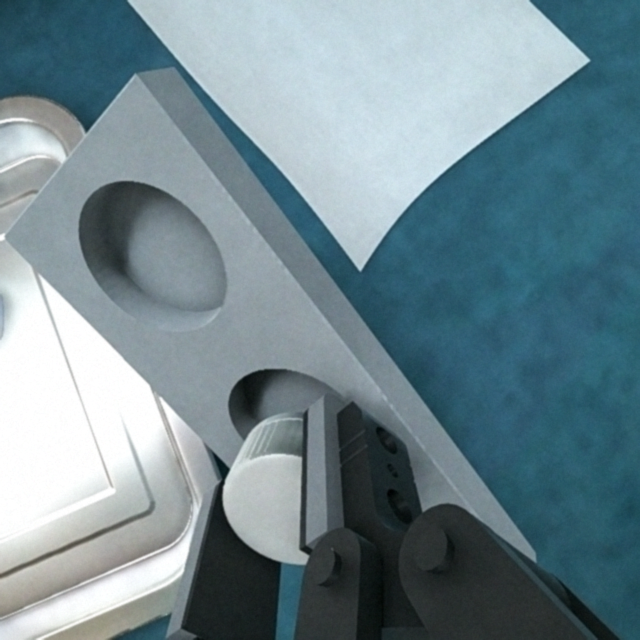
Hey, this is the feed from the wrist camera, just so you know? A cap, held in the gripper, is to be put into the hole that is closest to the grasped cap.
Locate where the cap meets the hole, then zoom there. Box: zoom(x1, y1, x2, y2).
zoom(130, 220, 470, 560)
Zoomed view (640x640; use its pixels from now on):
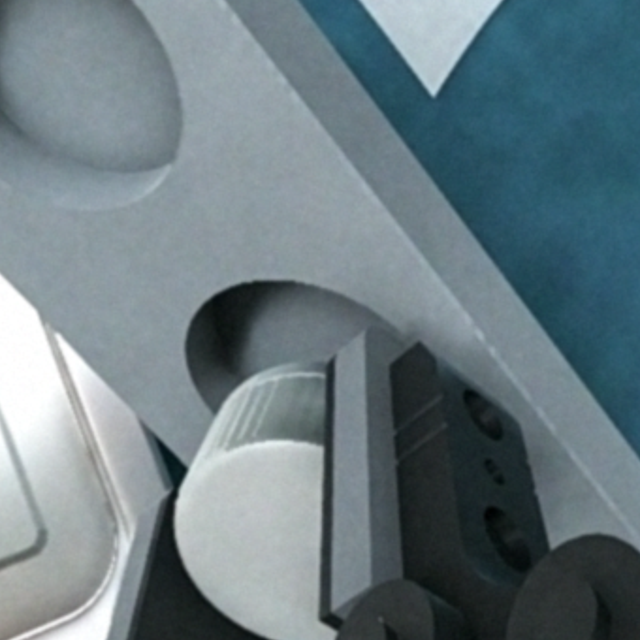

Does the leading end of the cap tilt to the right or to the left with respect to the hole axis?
Left

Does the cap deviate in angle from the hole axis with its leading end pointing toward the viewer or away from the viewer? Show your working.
If it were straight, the cap would be seen about 54° from end-on
It's seen about 40° from end-on
Its rear end leans 54 - 40 = 14° toward the viewer, so its leading end points away from the viewer
So: Away

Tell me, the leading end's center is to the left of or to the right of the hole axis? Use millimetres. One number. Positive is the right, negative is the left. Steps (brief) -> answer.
Leading end at [326, 464], hole at [308, 386]
Gap along the axis ≈ 8.9 mm
Pushed straight in, it lands at [345, 416]
Its miss has a component of 45.6 px to the right
Scale that way ≈ 6.96 px/mm
Offset = 45.6 / 6.96 = 6.6 mm
So: 6.6

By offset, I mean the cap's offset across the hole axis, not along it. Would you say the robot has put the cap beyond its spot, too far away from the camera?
Yes
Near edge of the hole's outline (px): [344, 295]
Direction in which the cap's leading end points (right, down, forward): [0.17, -0.34, 0.93]
